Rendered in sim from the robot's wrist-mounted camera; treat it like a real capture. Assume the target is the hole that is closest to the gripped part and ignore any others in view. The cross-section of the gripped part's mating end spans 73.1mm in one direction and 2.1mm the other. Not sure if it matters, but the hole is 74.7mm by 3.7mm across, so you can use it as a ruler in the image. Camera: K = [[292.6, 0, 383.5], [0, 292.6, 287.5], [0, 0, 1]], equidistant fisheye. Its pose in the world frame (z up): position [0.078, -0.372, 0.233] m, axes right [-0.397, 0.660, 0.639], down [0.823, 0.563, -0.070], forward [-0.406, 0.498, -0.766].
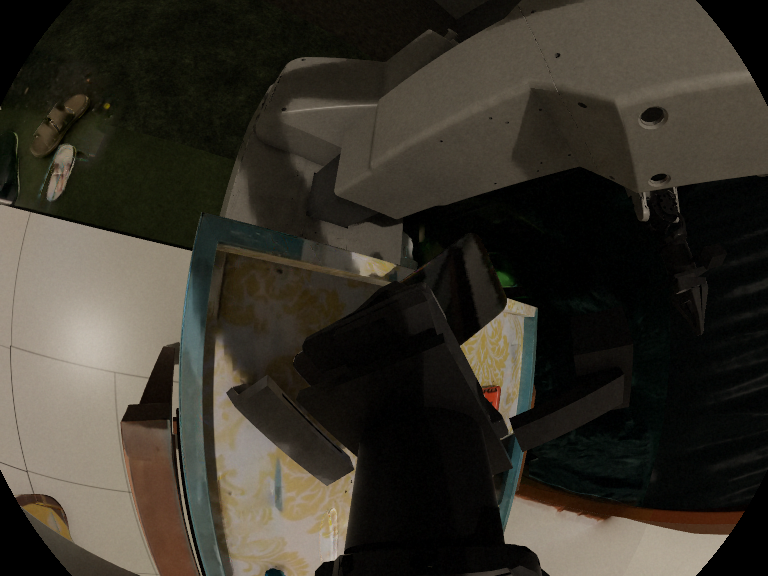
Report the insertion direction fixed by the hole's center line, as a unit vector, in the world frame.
[0.85, -0.30, -0.42]
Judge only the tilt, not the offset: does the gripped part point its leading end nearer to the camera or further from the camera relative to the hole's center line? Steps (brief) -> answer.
If it were straight, the gripped part would be seen about 78° from end-on
It's seen about 74° from end-on
Its back end leans 78 - 74 = 4° nearer to the camera, so its leading end points further from the camera
Final answer: further
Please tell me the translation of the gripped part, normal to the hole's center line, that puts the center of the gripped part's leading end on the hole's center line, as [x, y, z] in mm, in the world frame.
[8.1, 14.3, 6.3]
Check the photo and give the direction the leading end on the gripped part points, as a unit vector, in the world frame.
[0.84, -0.27, -0.48]
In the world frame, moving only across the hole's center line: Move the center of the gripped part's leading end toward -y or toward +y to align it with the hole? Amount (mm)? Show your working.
Move toward the bottom of the picture ≈ 17.3 mm, along [0.49, 0.72, 0.48]
Move further from the camera ≈ 2.8 mm, along [-0.16, 0.62, -0.77]
y: 17.3 × 0.72 + 2.8 × 0.62 = 14.2 mm
Final answer: +y, 14.2 mm
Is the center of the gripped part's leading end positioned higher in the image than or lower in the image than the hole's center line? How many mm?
higher, 17.3 mm
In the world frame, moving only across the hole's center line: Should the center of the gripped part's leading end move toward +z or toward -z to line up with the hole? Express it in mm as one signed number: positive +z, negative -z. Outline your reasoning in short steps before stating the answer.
Move toward the bottom of the picture ≈ 17.3 mm, along [0.49, 0.72, 0.48]
Move further from the camera ≈ 2.8 mm, along [-0.16, 0.62, -0.77]
z: 17.3 × 0.48 + 2.8 × -0.77 = 6.1 mm
Final answer: 6.1
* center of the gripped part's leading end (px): (319, 395)
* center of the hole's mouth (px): (314, 427)
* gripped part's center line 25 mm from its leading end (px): (346, 377)
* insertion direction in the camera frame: [-0.81, 0.56, -0.18]
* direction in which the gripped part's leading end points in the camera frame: [-0.81, 0.57, -0.10]
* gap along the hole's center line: 18.0 mm
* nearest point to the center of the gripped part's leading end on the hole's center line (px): (333, 414)
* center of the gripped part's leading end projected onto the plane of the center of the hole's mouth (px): (300, 408)
